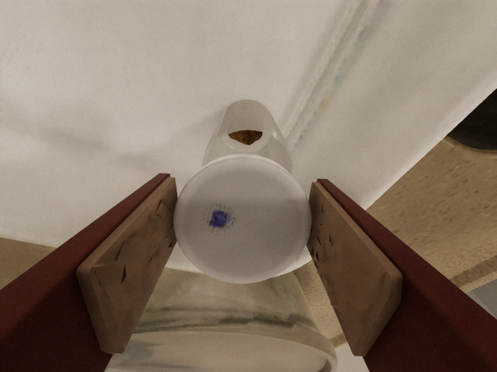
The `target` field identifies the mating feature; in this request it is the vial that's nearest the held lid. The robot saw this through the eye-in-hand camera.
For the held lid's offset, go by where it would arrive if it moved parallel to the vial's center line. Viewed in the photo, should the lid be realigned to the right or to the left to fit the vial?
Right
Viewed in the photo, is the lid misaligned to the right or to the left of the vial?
Left
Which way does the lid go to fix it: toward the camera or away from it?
Toward the camera, 4 mm.
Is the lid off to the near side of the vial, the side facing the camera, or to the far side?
far
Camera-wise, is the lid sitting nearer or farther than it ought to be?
farther
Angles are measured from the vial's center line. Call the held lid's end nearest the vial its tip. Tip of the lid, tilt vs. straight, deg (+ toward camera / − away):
-21°
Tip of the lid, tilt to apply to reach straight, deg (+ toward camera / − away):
21°
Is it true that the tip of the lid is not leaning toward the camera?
Yes
